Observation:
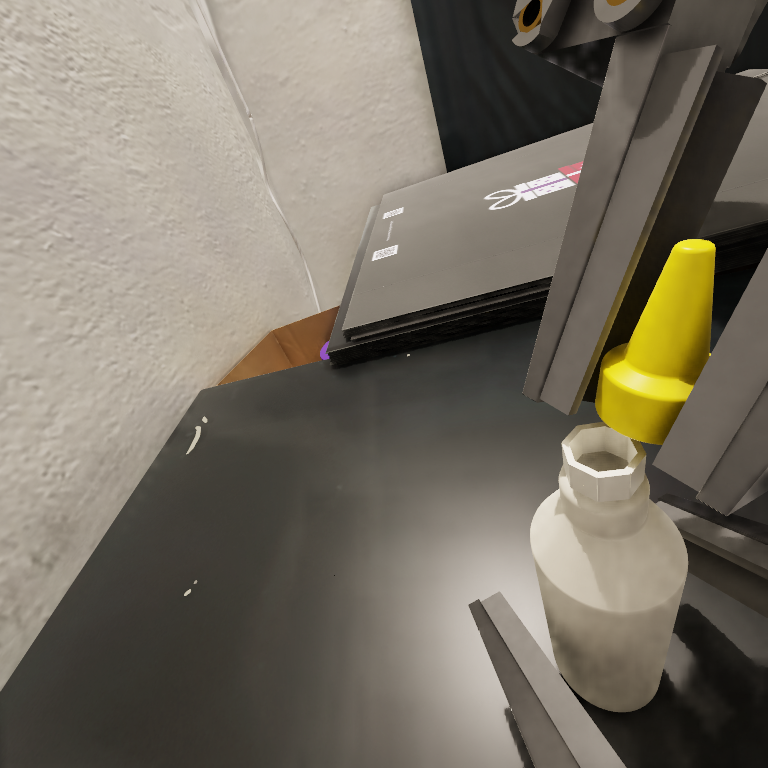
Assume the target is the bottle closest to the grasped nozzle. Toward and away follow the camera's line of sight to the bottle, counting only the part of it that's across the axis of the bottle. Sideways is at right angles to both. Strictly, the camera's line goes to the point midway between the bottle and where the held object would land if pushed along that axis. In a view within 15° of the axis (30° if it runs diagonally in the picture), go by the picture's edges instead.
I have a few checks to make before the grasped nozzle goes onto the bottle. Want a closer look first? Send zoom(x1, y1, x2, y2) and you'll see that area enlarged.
zoom(418, 180, 768, 530)
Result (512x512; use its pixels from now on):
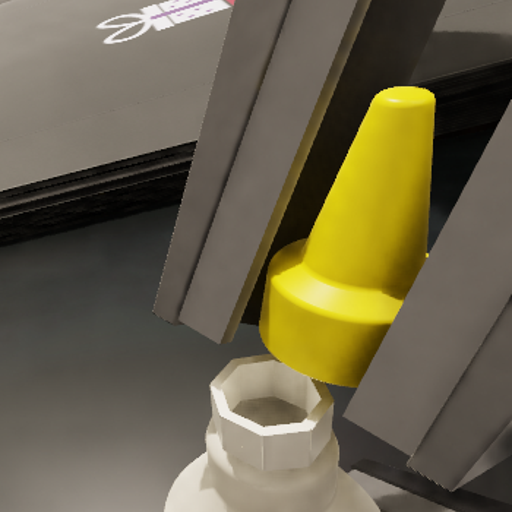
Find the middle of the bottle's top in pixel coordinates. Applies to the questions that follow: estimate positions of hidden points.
x=268, y=392
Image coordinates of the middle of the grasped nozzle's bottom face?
x=339, y=339
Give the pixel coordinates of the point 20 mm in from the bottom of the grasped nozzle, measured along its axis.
x=373, y=210
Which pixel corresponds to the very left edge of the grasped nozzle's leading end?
x=258, y=328
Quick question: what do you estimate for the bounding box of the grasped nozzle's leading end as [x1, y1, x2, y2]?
[258, 296, 430, 391]
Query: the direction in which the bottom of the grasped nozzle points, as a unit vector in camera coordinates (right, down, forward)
[0.18, 0.80, 0.57]
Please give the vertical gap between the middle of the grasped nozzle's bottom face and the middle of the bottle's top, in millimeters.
4.5
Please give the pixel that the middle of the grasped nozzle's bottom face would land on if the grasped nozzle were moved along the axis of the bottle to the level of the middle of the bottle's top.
x=337, y=362
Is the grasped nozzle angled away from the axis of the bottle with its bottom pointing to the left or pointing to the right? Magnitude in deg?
6 degrees left
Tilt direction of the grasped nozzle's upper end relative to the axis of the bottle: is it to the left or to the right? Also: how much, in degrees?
6 degrees right
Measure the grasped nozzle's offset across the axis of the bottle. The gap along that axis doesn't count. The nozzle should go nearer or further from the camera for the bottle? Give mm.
Nearer, 7.0 mm.
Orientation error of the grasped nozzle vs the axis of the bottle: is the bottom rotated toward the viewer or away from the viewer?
Toward
